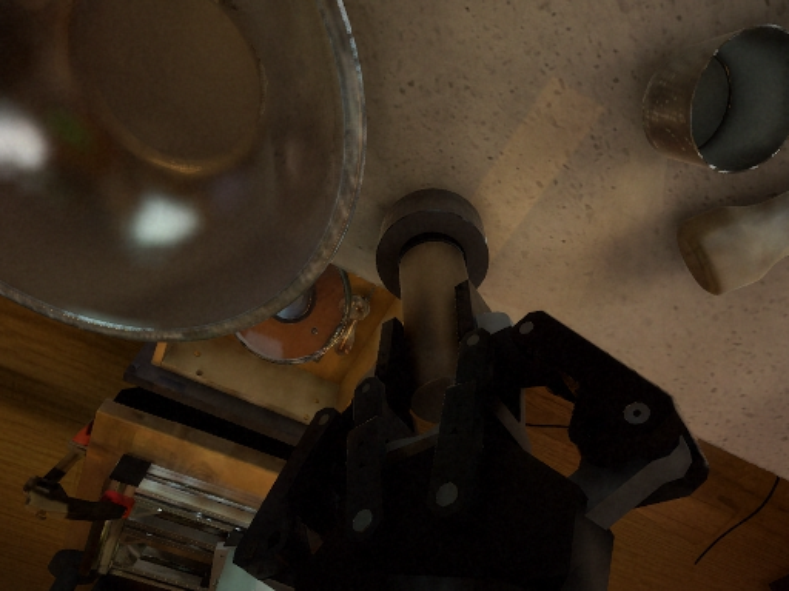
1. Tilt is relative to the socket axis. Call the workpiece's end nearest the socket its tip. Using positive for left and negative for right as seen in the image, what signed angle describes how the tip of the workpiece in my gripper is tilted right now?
6°
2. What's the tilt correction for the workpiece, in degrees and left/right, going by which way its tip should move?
6° right
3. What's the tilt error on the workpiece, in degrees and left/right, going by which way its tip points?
6° left
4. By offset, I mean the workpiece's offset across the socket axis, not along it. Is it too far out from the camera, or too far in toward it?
Too far in toward the camera, 1.6 mm.
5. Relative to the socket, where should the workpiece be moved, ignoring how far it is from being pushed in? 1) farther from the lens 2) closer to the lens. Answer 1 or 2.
1
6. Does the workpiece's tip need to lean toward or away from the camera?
It needs to lean away from the camera.
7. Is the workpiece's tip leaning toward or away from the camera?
It's leaning toward the camera.
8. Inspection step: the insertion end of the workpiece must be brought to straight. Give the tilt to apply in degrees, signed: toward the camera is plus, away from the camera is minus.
-10°
